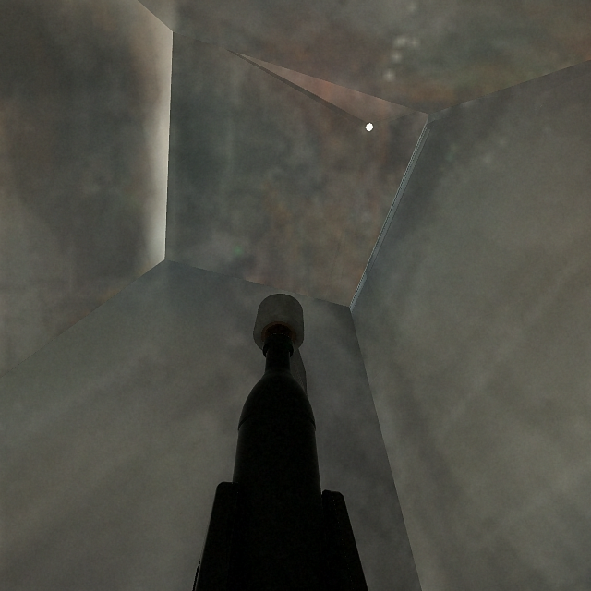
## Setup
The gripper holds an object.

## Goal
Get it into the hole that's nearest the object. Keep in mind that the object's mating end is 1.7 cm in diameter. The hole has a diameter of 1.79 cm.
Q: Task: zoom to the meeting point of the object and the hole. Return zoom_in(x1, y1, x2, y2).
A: zoom_in(180, 250, 380, 450)
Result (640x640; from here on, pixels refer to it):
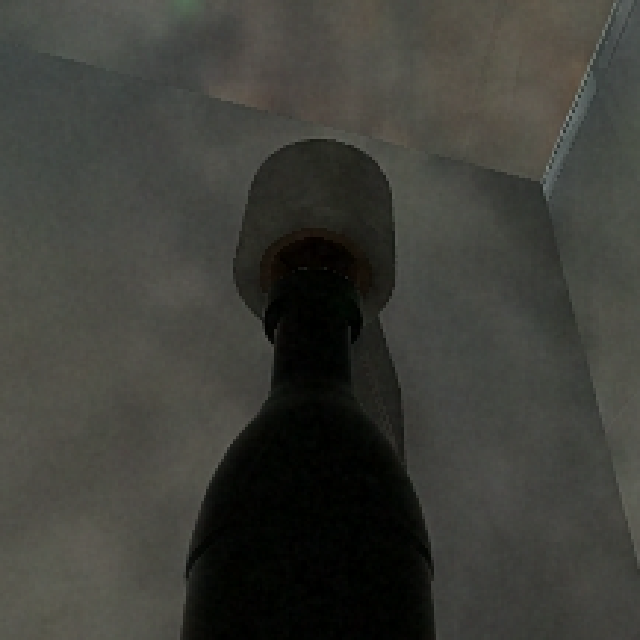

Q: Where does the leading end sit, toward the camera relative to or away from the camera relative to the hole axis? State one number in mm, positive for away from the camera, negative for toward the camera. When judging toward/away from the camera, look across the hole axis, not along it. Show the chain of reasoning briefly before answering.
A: Leading end at (313, 299), hole at (315, 275)
Gap along the axis ≈ 15.5 mm
Pushed straight in, it lands at (317, 248)
Its miss has a component of 27.5 px toward the camera
Scale that way ≈ 4.24 px/mm
Offset = 27.5 / 4.24 = 6.5 mm
Answer: -6.5

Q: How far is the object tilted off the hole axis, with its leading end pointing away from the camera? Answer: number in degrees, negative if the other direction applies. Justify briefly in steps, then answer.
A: Leading end at (313, 299)
50 mm back along its center line: (309, 579)
If it were straight, that would be at (294, 552)
The difference has a component of 28.3 px away from the camera
At about 5.17 px/mm, that's 28.3 / 5.17 = 5.5 mm
Its rear end leans asin(5.5 / 50) = 6° that way, so its leading end points toward the camera
Answer: -6

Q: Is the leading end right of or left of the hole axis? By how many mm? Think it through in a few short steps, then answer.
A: Leading end at (313, 299), hole at (315, 275)
Gap along the axis ≈ 15.5 mm
Pushed straight in, it lands at (317, 248)
Its miss has a component of 0.1 px right
Scale that way ≈ 5.17 px/mm
Offset = 0.1 / 5.17 = 0.0 mm
Answer: 0.0 mm

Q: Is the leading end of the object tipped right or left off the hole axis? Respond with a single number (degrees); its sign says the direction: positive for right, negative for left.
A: -3

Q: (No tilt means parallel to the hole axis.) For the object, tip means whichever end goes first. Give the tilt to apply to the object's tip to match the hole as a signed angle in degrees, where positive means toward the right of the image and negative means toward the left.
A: +3°

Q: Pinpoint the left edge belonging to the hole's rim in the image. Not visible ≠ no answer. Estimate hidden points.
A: (269, 272)

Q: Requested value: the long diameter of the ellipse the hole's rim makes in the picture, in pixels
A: 92

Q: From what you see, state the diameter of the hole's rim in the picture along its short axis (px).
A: 74

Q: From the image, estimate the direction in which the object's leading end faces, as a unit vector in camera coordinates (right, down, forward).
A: [-0.04, -0.57, 0.82]

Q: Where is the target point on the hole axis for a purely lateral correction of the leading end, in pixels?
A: (311, 328)
